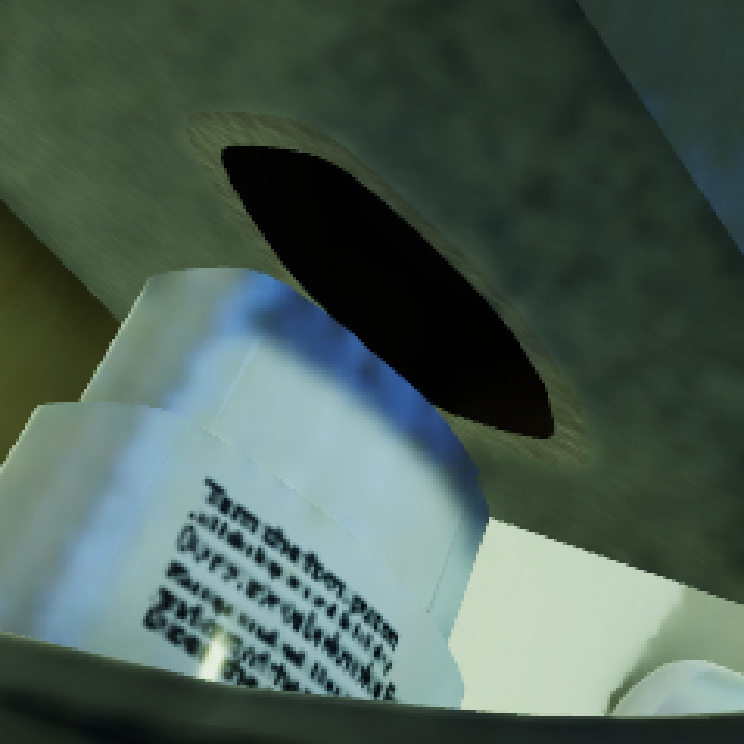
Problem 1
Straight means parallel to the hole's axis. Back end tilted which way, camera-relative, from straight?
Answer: Toward the camera.
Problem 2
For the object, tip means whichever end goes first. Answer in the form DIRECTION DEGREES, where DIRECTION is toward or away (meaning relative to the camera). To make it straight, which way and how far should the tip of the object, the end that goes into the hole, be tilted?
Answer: toward 10
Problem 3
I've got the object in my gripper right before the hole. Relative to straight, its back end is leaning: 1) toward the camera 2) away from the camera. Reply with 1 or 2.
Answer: 1
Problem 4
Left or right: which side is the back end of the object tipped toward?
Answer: Right
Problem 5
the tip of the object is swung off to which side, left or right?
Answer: left
